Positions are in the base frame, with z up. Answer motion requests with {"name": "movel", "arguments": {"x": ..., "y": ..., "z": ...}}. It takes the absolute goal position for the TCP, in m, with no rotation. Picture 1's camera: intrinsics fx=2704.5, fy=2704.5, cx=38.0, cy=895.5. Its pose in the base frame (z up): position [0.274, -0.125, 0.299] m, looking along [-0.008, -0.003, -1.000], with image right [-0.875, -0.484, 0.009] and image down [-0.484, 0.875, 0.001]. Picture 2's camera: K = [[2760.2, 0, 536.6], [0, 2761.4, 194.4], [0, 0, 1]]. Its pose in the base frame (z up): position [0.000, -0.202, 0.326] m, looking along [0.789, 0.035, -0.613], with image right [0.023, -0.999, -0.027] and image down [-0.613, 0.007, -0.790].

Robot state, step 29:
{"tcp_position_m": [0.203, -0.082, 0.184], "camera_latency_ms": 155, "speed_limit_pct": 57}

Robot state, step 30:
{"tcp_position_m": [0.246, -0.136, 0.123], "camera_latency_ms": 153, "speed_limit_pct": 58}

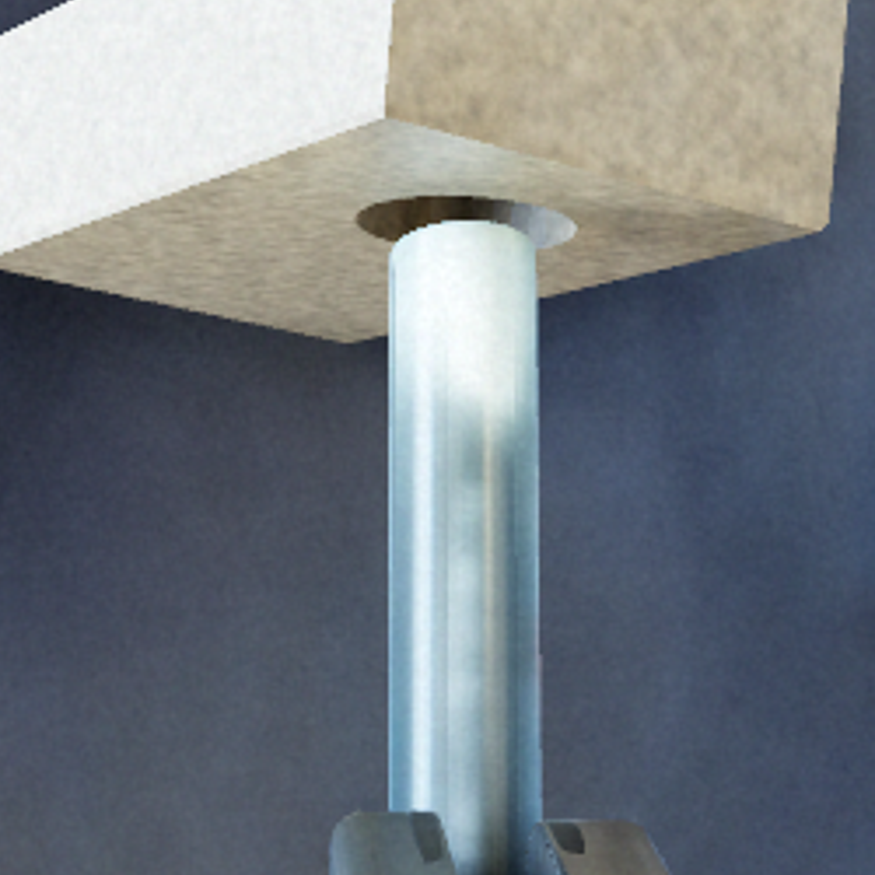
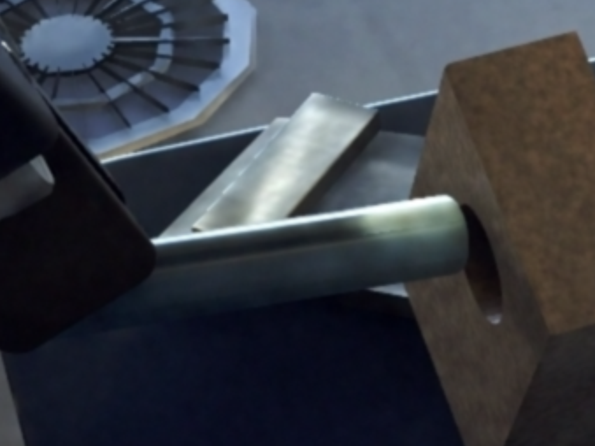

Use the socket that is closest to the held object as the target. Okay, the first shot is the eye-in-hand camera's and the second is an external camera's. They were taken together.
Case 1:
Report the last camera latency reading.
153 ms

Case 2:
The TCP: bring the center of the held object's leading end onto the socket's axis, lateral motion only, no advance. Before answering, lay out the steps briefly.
Now at [0.246, -0.136, 0.123]
Move by [-0.001, 0.000, -0.005]
x: 0.246 - 0.001 = 0.245
y: -0.136 + 0.000 = -0.136
z: 0.123 - 0.005 = 0.118
=> {"name": "movel", "arguments": {"x": 0.245, "y": -0.136, "z": 0.118}}

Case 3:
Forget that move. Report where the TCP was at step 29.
[0.203, -0.082, 0.184]
